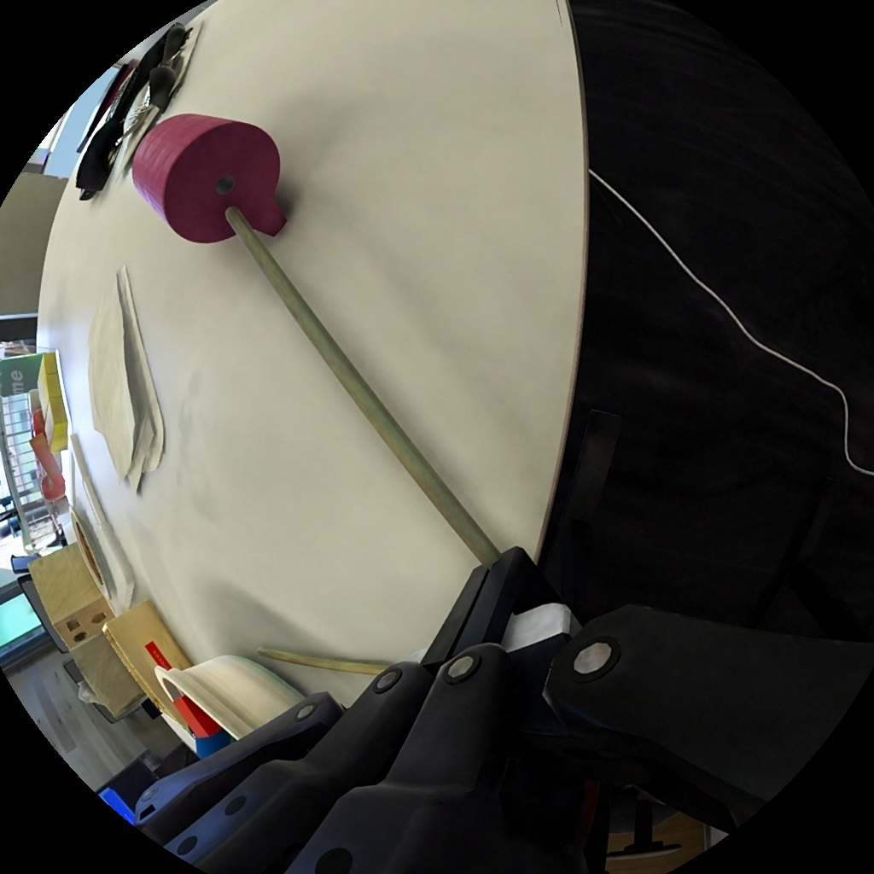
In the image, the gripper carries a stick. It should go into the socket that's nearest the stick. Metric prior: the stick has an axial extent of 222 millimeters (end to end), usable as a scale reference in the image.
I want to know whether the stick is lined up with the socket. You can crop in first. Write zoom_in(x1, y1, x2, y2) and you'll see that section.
zoom_in(210, 160, 310, 260)
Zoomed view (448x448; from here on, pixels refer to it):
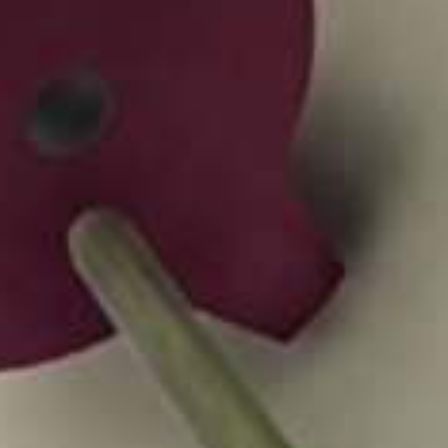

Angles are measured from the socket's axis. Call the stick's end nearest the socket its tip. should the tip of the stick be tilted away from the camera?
yes

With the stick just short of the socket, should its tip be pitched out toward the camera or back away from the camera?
Back away from the camera

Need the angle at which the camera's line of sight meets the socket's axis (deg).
29°

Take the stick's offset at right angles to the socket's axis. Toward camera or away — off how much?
6 mm away from the camera.

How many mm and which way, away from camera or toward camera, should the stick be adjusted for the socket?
6 mm toward the camera.

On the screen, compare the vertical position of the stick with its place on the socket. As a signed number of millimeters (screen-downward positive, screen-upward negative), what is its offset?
+6 mm

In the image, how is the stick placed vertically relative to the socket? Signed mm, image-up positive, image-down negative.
-6 mm

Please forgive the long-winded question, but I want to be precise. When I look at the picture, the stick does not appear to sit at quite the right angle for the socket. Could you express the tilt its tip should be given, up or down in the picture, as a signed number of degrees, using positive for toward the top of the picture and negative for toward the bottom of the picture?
-12°

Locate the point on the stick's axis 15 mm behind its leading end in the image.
(165, 335)

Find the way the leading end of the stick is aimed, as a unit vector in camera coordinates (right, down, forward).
[-0.61, -0.79, -0.02]

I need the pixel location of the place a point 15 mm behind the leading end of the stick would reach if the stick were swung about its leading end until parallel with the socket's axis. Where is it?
(184, 289)

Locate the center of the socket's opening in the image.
(68, 112)
